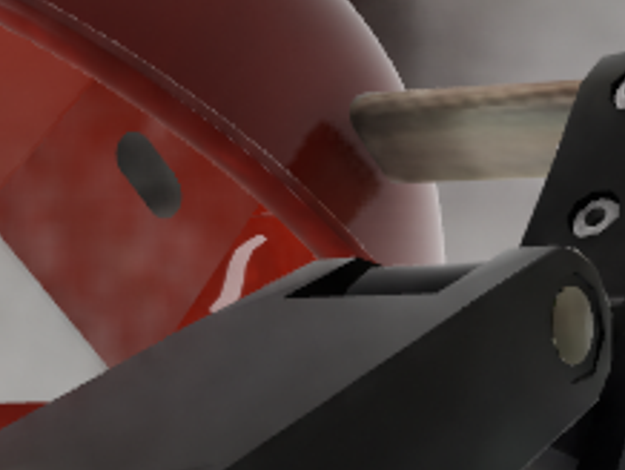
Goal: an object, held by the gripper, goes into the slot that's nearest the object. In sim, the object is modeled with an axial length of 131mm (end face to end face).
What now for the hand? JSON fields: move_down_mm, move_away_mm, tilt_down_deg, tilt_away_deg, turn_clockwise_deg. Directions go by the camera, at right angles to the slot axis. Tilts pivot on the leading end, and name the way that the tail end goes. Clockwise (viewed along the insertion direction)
{"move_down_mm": 1.0, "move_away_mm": 3.4, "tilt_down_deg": -3, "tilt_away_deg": 3, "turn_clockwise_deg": 0}

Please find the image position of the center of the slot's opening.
[149, 175]

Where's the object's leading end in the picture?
[374, 139]

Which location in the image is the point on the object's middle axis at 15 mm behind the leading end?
[466, 135]

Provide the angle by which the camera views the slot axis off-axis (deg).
43

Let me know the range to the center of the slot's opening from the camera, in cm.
22.7 cm

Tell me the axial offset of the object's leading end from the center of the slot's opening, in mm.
44

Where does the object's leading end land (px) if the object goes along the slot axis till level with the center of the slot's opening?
[131, 169]
